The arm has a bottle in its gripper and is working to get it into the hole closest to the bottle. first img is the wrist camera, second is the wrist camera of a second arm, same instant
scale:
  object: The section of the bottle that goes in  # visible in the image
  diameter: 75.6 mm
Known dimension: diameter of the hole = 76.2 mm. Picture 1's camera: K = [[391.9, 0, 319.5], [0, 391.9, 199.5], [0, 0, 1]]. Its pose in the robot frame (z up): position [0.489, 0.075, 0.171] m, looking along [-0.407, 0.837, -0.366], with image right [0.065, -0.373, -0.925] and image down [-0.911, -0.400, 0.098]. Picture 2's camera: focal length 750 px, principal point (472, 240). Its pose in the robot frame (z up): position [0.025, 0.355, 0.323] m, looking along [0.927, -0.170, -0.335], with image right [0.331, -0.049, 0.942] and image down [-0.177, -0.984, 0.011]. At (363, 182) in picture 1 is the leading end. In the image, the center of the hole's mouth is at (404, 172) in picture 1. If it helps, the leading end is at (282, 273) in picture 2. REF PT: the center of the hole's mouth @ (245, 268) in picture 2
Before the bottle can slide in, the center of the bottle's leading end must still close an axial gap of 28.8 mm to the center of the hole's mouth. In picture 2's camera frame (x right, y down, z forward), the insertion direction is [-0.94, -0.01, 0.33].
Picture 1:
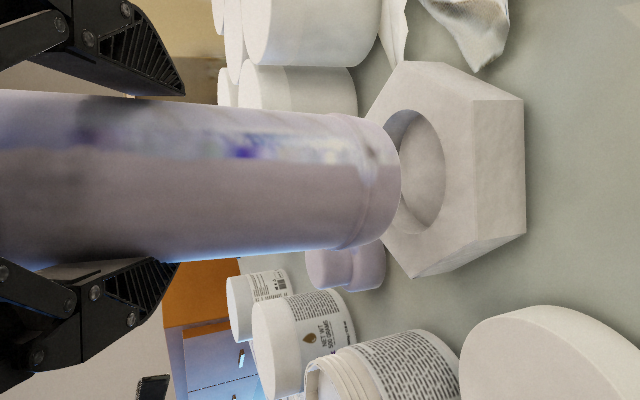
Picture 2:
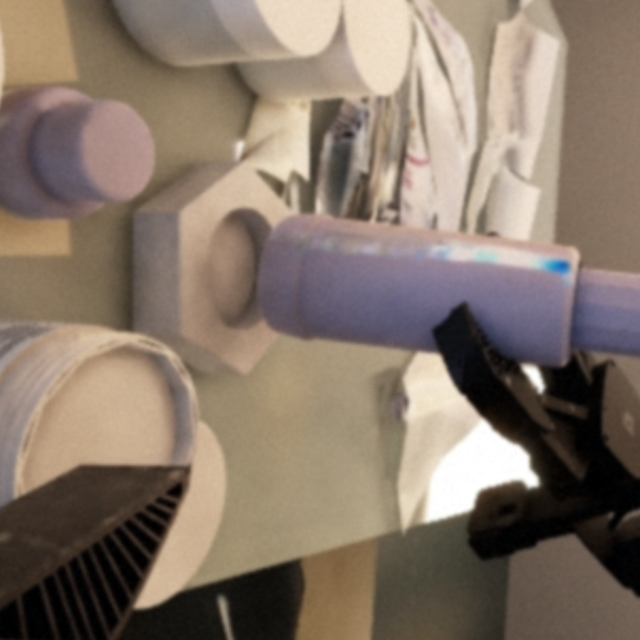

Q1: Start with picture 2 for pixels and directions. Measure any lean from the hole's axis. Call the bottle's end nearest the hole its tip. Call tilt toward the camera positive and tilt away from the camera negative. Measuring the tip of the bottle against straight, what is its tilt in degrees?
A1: +9°
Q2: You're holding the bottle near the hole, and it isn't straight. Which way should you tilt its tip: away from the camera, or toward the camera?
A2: away
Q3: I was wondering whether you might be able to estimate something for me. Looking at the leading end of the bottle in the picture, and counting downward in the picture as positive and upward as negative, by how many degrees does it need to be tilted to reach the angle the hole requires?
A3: +5°
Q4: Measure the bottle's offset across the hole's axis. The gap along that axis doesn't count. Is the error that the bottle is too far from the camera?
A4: No
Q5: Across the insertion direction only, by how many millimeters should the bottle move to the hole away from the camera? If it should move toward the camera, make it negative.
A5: +2.8 mm
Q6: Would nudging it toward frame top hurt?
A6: No
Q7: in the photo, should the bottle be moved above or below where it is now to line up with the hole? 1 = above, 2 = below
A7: 1
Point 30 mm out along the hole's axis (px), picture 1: (361, 176)
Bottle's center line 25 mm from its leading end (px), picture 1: (327, 182)
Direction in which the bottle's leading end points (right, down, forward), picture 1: [0.86, -0.03, 0.51]
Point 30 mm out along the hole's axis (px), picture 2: (286, 269)
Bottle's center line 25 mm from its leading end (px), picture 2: (320, 277)
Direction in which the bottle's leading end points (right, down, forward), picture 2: [-0.98, -0.10, 0.19]
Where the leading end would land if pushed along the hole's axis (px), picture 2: (242, 271)
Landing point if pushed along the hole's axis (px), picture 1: (405, 178)
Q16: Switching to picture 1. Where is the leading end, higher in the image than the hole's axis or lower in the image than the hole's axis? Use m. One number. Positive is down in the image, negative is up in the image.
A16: 0.0035
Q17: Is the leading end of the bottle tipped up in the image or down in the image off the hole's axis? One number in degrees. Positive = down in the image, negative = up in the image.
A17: 4
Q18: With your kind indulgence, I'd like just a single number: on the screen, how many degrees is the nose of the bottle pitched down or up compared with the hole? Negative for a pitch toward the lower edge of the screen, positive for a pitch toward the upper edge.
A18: -4°
